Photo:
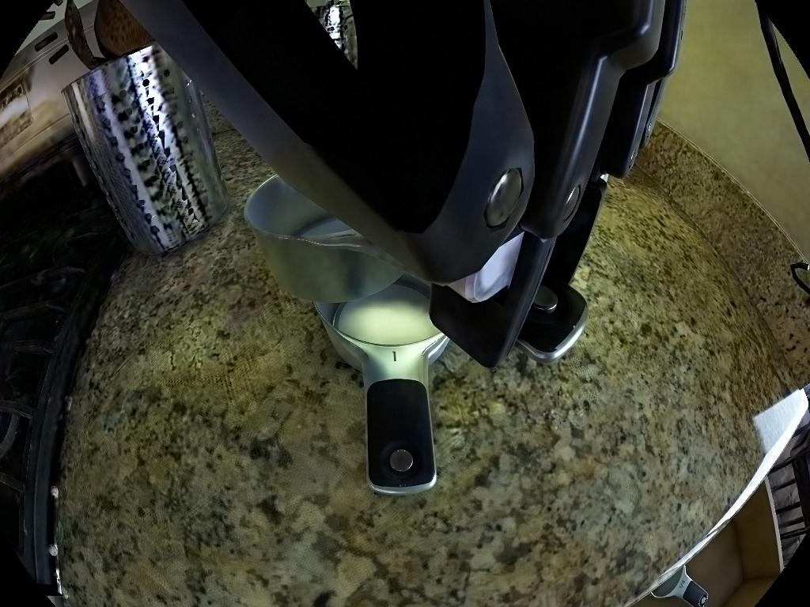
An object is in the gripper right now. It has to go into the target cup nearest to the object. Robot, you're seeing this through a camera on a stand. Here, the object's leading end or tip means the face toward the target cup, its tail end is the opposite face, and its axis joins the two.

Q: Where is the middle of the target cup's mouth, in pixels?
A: (390, 275)
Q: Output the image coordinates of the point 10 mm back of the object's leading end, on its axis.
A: (339, 234)
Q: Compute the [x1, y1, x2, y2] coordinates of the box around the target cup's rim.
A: [311, 225, 468, 344]
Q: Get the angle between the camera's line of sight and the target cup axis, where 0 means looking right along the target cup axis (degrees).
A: 43°
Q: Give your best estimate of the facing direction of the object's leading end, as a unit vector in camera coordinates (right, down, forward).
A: [0.02, 0.68, 0.73]
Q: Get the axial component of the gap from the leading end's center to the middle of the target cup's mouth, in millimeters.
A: 23 mm
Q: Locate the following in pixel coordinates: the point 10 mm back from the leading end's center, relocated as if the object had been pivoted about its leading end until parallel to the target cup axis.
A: (340, 236)
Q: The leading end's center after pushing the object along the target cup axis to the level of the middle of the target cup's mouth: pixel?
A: (346, 284)
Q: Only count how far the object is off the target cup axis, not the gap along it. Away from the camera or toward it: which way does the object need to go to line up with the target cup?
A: away
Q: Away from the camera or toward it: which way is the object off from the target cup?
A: toward
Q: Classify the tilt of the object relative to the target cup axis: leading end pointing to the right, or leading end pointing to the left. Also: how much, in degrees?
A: Right, 3°
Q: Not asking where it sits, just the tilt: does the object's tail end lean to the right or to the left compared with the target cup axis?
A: Left
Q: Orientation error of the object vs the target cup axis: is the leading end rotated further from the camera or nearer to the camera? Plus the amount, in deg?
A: Nearer, 6°
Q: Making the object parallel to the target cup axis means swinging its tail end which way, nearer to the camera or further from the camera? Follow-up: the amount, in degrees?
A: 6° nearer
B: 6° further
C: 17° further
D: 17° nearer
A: A
